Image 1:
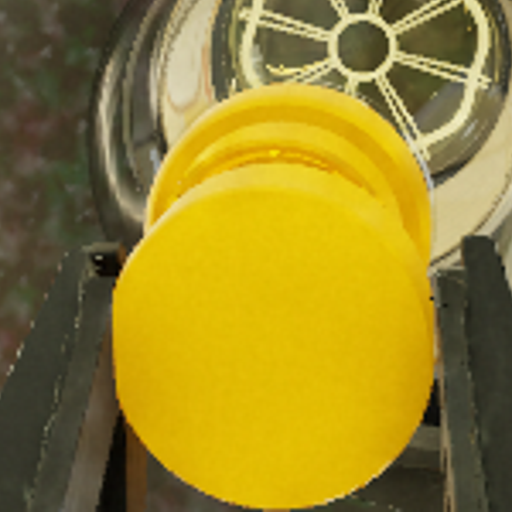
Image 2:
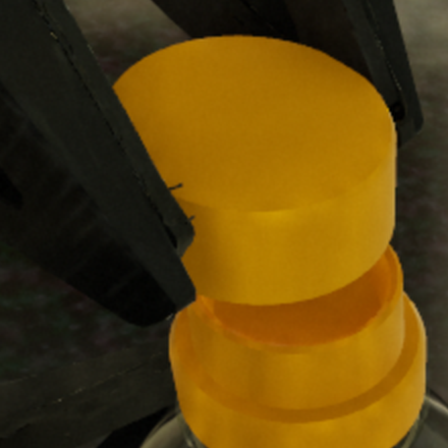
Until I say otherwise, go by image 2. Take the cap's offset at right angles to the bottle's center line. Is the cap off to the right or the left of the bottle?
It's off to the left.
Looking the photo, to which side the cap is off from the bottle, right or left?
Left
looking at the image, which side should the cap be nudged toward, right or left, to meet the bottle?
right
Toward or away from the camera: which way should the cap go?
Toward the camera
